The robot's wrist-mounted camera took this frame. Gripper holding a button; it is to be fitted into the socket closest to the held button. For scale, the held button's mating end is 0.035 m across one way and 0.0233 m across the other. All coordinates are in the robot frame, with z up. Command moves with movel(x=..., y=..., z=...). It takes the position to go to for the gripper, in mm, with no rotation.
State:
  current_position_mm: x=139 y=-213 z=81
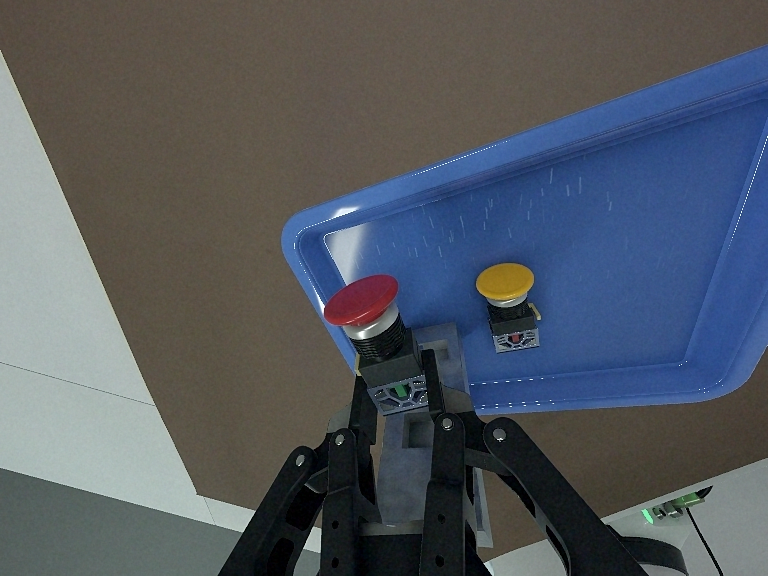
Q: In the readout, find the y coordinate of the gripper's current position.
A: -213 mm
